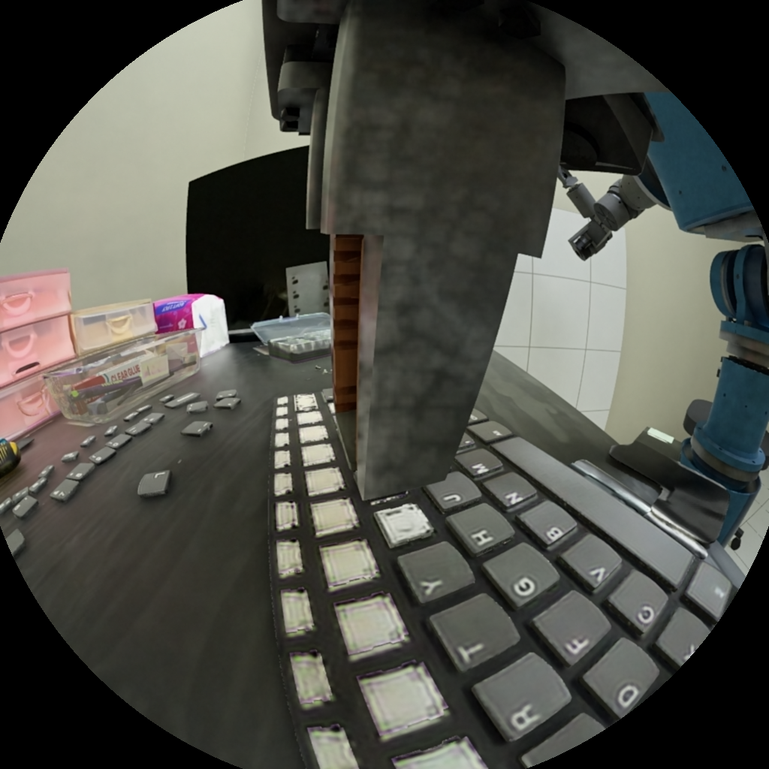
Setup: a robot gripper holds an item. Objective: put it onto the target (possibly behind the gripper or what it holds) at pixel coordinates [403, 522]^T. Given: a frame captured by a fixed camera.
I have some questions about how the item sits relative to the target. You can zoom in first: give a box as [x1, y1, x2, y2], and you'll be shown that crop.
[230, 340, 550, 660]
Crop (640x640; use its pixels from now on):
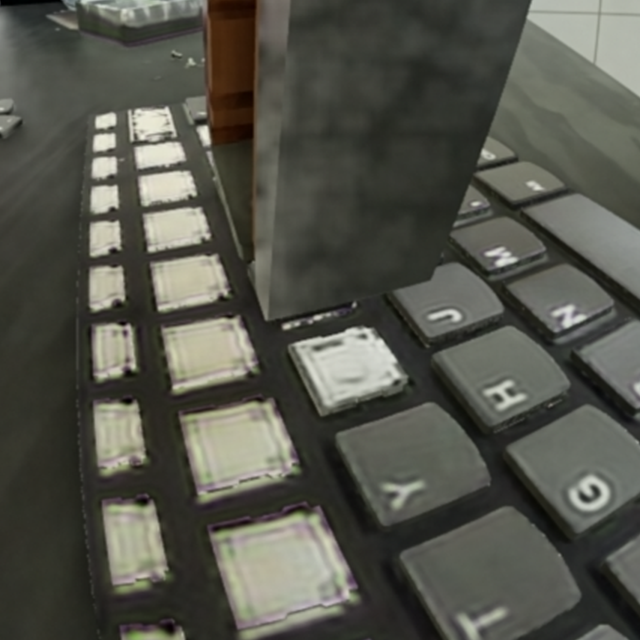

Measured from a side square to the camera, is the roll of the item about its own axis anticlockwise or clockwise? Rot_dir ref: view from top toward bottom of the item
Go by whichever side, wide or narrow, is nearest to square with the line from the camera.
Anticlockwise

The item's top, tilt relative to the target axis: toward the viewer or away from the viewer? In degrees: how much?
14° toward

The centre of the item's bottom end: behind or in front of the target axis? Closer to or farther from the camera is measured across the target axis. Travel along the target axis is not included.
In front

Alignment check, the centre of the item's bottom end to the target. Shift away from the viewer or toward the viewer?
Away

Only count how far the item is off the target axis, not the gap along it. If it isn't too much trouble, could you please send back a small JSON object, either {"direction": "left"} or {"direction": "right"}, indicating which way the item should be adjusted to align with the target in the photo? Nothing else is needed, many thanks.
{"direction": "right"}

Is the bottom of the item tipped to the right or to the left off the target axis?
Left

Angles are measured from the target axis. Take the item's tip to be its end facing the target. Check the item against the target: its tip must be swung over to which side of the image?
Right
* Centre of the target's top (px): (347, 364)
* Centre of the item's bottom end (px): (298, 191)
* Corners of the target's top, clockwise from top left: (288, 345), (370, 323), (411, 382), (320, 411)
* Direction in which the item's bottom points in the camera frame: [-0.05, 0.84, 0.54]
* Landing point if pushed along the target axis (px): (307, 404)
